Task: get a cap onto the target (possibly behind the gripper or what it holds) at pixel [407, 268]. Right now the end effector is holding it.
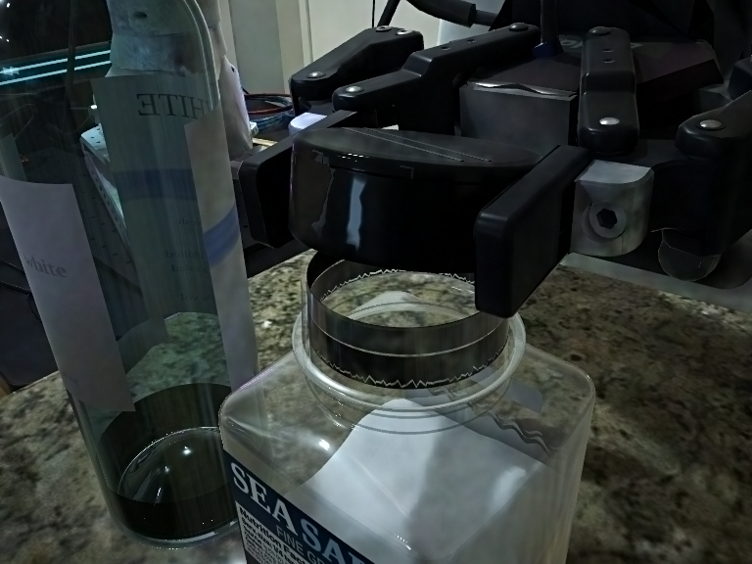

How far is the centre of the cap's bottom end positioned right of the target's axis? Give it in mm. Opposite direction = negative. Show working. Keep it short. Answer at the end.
Bottom at (409, 235), target at (407, 268)
Gap along the axis ≈ 7.1 mm
Pushed straight on, it lands at (410, 262)
Its miss has a component of 2.7 px right
Scale that way ≈ 4.37 px/mm
Offset = 2.7 / 4.37 = 0.6 mm
So: 0.6
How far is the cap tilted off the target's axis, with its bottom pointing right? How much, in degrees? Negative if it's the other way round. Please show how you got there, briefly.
Bottom at (409, 235)
20 mm back along its center line: (419, 146)
If it were straight, that would be at (409, 151)
The difference has a component of 10.4 px right
At about 4.71 px/mm, that's 10.4 / 4.71 = 2.2 mm
Its rear end leans asin(2.2 / 20) = 6° that way, so its bottom points left
So: -6
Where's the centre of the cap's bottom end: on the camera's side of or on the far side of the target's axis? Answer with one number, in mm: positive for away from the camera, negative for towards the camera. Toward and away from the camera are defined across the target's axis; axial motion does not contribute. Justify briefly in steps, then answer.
Bottom at (409, 235), target at (407, 268)
Gap along the axis ≈ 7.1 mm
Pushed straight on, it lands at (410, 262)
Its miss has a component of 5.4 px away from the camera
Scale that way ≈ 2.24 px/mm
Offset = 5.4 / 2.24 = 2.4 mm
So: 2.4
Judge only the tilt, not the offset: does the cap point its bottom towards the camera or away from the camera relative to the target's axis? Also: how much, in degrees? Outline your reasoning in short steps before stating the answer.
If it were straight, the cap would be seen about 62° from end-on
It's seen about 76° from end-on
Its rear end leans 76 - 62 = 14° away from the camera, so its bottom points towards the camera
So: Towards, 14°
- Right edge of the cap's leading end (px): (531, 247)
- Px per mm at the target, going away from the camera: 2.3
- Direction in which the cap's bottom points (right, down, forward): [-0.09, 0.94, 0.32]
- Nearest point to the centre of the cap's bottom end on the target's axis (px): (407, 240)
